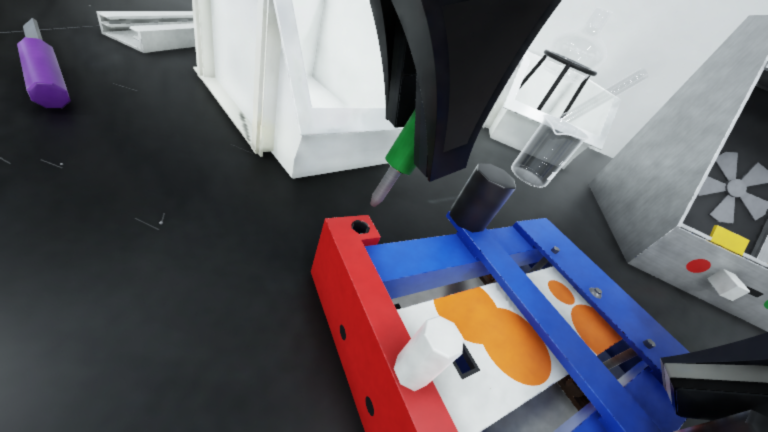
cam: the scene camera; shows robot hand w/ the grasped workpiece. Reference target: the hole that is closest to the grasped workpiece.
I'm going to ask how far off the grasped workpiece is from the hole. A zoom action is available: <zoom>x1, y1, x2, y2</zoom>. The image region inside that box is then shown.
<zoom>320, 140, 430, 250</zoom>
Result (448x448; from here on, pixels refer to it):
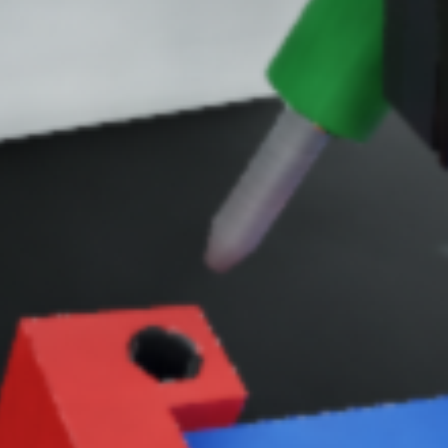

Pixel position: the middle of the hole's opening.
(166, 353)

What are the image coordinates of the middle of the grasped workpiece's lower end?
(214, 265)

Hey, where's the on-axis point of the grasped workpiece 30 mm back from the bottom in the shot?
(346, 63)

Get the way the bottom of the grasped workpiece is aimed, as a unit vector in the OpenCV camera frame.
[-0.51, 0.73, 0.45]

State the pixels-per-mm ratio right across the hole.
8.3

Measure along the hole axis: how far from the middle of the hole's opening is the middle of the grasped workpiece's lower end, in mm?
8.4 mm

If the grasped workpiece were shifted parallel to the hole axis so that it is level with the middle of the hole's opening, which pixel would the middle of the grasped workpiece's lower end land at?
(194, 314)

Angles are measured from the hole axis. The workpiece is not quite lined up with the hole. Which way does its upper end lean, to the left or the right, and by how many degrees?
To the right, 11°

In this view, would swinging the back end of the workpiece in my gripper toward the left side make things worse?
No

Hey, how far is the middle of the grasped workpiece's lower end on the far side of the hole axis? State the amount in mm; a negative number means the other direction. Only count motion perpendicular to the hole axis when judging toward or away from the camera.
8.9

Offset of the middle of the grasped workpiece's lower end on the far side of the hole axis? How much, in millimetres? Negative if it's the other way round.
8.9

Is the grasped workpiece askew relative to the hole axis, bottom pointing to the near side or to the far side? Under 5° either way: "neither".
Near side

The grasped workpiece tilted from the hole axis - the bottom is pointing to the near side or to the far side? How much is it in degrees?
Near side, 10°

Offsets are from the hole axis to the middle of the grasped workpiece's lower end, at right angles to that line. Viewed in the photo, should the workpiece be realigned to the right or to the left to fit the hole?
Left

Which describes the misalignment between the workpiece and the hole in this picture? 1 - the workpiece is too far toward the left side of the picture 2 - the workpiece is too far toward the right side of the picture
2

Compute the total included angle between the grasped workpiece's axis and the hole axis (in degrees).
15°
